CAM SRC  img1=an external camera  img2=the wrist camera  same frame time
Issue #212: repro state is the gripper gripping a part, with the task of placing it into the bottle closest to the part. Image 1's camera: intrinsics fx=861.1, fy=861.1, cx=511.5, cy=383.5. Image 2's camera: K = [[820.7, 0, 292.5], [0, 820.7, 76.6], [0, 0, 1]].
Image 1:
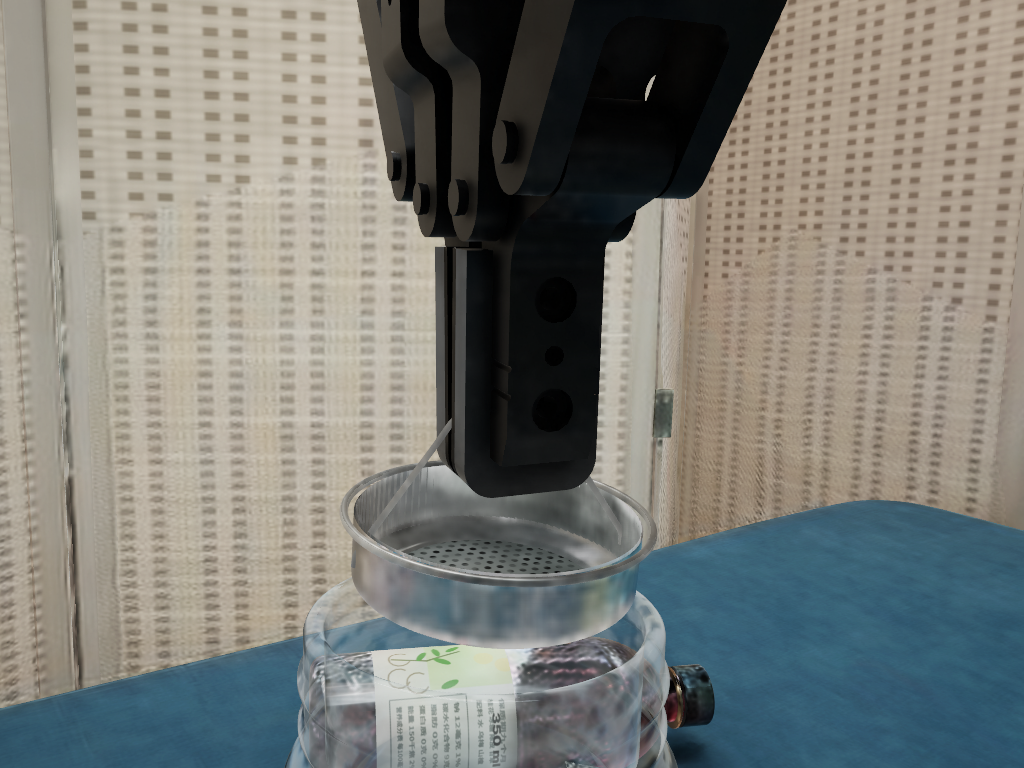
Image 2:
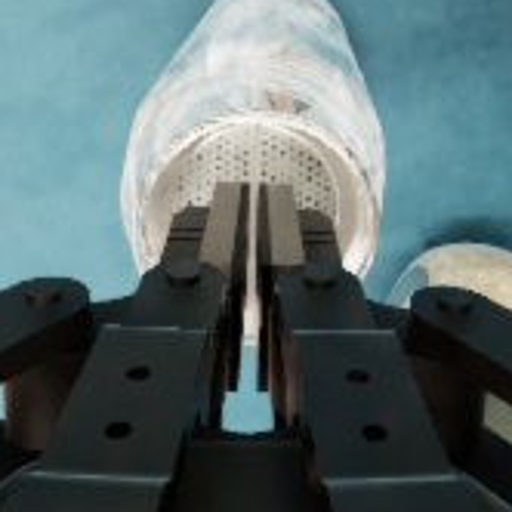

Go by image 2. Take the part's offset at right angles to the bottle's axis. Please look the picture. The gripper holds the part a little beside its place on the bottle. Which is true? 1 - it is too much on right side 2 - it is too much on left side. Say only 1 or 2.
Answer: 1
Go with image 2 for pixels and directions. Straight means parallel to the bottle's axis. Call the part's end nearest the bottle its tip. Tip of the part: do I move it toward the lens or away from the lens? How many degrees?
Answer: Toward the lens, 2°
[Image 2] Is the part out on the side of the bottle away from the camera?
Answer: No
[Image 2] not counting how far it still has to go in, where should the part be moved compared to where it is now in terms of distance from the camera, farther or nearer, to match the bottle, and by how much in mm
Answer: farther, 1.0 mm
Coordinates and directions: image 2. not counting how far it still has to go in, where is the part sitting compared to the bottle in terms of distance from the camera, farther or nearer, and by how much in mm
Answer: nearer, 1.0 mm
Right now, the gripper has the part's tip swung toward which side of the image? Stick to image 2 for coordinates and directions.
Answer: Left
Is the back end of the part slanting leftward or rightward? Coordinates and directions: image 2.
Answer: It slants rightward.
